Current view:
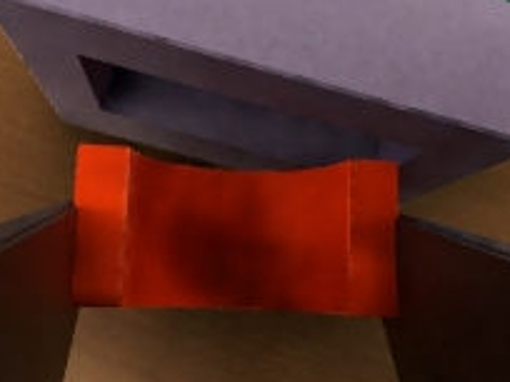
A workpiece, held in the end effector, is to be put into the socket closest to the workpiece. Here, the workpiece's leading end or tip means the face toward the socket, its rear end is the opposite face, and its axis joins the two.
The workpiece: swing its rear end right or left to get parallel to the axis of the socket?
left
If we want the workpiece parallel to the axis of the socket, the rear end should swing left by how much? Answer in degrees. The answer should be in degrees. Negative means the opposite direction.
12
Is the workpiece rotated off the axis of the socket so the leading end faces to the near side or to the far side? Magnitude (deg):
near side, 1°
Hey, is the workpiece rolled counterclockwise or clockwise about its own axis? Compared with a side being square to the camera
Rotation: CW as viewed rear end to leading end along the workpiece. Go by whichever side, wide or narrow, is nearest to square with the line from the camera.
clockwise
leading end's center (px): (235, 165)
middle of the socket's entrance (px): (244, 128)
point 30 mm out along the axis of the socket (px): (206, 269)
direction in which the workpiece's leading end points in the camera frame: [0.04, -0.99, 0.12]
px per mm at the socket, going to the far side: 1.4
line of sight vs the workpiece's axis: 79°
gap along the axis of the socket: 7.6 mm
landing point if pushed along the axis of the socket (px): (244, 131)
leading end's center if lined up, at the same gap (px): (234, 163)
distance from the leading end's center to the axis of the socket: 2.2 mm
